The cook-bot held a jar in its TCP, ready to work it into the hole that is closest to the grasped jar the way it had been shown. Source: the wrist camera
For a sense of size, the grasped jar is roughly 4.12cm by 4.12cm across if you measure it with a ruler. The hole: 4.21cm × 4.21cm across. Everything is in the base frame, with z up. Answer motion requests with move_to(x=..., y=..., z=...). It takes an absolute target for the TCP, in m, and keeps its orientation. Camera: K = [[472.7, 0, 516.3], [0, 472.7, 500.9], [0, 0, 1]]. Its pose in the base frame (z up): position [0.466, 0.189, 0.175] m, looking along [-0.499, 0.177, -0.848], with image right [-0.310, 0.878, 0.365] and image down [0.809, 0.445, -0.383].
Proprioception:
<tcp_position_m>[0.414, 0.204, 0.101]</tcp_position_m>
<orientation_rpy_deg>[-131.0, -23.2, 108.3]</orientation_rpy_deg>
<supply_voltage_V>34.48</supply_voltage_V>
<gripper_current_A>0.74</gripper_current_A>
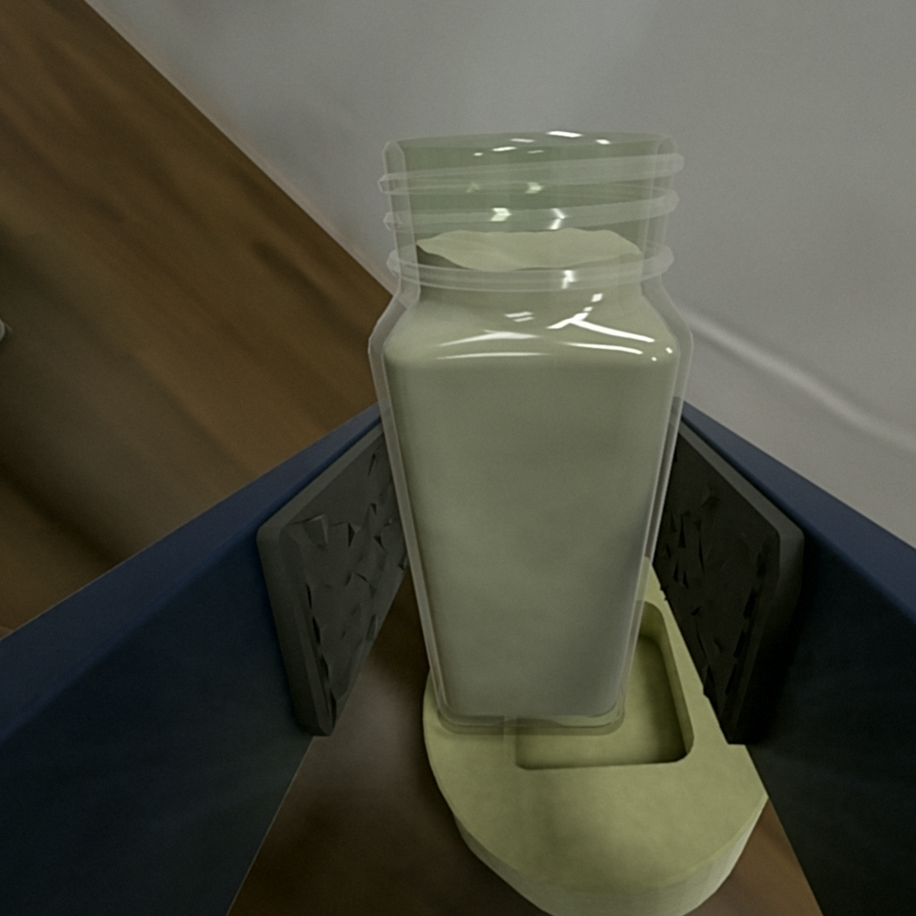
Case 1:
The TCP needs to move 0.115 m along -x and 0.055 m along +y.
move_to(x=0.299, y=0.259, z=0.101)

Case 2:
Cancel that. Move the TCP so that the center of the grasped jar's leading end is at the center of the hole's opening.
move_to(x=0.414, y=0.220, z=0.103)

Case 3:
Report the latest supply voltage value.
34.48 V
